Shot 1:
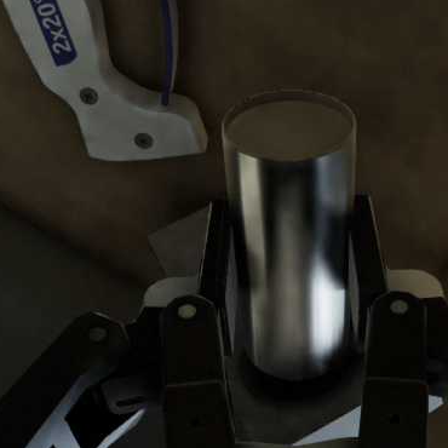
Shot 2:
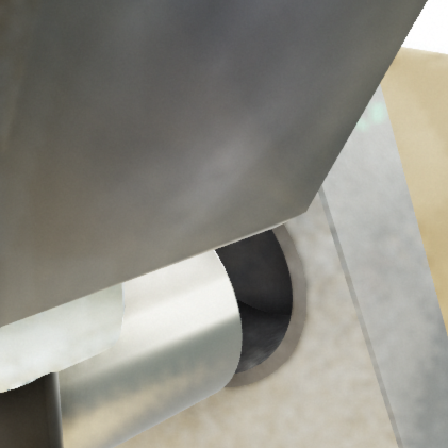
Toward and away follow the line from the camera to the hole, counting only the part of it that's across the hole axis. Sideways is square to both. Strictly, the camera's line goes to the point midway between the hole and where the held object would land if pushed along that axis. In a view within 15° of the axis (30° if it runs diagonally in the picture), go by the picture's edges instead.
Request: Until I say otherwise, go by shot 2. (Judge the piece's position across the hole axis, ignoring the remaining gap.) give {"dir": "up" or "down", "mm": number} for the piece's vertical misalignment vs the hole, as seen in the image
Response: {"dir": "down", "mm": 1.3}

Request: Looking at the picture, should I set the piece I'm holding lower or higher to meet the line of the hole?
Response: higher

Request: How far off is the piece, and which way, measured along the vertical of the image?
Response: 1.3 mm toward the bottom

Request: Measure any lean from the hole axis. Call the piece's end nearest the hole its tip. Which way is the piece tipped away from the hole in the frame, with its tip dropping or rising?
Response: dropping

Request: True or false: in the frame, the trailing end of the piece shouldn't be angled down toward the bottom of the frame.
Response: False

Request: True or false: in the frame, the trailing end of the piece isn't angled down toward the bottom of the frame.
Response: True

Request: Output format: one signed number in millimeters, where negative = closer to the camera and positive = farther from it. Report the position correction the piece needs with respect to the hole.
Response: -1.6

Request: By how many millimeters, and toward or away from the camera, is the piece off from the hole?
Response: 1.6 mm away from the camera.

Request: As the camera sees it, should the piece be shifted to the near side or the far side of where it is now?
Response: the near side

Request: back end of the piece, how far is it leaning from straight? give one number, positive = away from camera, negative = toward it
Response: +11°

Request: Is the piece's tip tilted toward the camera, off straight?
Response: Yes.

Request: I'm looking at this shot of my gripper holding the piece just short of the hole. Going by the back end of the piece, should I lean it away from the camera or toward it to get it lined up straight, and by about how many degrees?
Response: Toward the camera, 11°
